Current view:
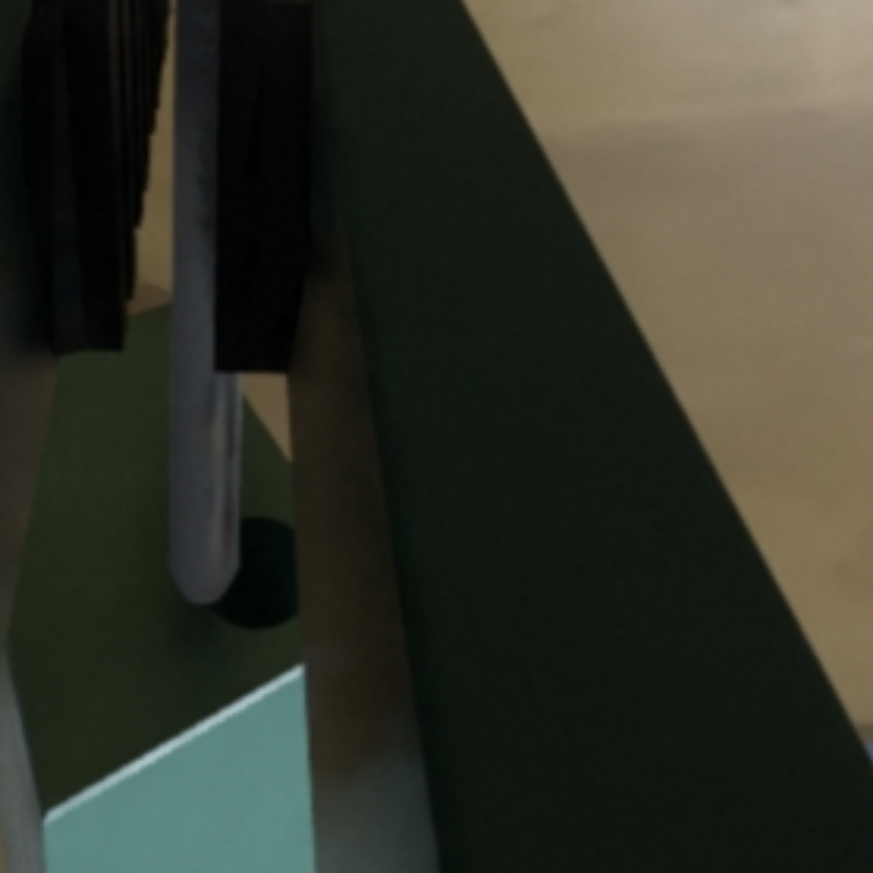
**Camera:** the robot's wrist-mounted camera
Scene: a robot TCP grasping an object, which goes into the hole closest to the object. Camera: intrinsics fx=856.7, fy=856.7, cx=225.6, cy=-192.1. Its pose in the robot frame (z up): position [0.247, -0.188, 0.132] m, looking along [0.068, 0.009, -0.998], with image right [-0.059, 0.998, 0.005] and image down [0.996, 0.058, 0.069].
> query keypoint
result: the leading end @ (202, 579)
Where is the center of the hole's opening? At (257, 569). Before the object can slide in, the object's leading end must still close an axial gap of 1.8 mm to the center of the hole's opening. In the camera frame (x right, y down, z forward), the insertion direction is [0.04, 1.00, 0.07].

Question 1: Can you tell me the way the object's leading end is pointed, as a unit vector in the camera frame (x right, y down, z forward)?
[-0.01, 1.00, 0.07]
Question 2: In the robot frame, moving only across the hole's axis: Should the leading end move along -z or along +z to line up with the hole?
-z
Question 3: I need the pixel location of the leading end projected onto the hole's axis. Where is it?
(256, 553)
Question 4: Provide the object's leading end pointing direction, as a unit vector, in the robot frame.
[1.00, 0.04, -0.01]
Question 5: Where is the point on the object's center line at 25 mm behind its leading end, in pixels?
(205, 351)
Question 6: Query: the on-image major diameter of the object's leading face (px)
63 px
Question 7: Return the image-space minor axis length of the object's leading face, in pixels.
60 px
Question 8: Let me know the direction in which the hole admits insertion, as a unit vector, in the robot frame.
[0.99, 0.10, 0.00]
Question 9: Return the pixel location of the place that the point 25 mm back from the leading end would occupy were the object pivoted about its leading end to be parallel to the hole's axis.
(191, 350)
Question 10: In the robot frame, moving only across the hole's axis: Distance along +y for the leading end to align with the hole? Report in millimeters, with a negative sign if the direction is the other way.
6
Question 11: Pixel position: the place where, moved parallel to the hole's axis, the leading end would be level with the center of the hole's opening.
(203, 595)
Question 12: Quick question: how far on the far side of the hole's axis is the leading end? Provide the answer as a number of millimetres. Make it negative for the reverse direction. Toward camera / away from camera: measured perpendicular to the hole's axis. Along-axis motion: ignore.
-2
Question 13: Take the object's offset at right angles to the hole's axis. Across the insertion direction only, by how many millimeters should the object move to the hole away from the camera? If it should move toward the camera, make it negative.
+2 mm
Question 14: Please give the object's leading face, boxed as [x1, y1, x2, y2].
[172, 550, 233, 610]
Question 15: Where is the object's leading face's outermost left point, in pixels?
(171, 580)
